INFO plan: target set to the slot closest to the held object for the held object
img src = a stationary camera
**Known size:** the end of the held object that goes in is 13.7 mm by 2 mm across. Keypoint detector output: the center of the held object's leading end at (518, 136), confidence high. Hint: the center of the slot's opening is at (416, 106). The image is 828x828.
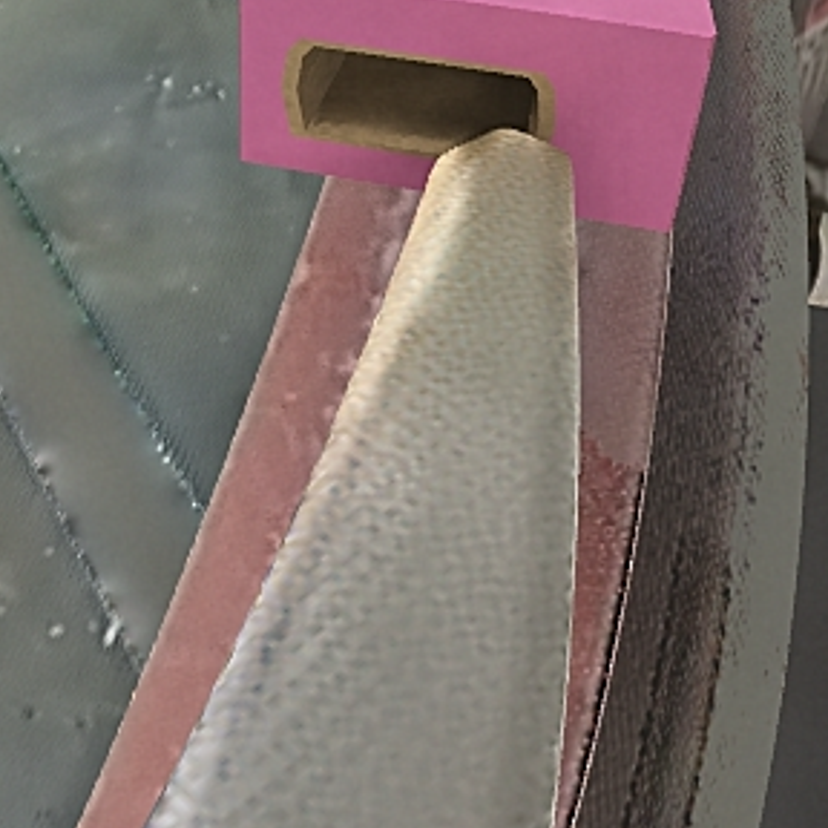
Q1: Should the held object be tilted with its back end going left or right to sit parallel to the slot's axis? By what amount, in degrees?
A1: Left, 1 deg
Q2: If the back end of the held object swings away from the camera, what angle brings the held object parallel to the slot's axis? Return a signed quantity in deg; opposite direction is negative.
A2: -1
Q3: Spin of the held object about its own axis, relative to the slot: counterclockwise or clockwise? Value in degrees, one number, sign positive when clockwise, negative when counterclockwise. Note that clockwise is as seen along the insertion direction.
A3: 0
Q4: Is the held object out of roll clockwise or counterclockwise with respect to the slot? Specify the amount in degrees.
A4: 0 deg
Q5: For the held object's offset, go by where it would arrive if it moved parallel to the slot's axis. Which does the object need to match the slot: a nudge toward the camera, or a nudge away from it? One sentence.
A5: It needs a nudge away from the camera.
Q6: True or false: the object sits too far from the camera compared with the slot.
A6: False
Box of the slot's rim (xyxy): [296, 43, 545, 169]
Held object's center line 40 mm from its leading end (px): (432, 561)
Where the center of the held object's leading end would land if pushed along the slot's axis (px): (520, 125)
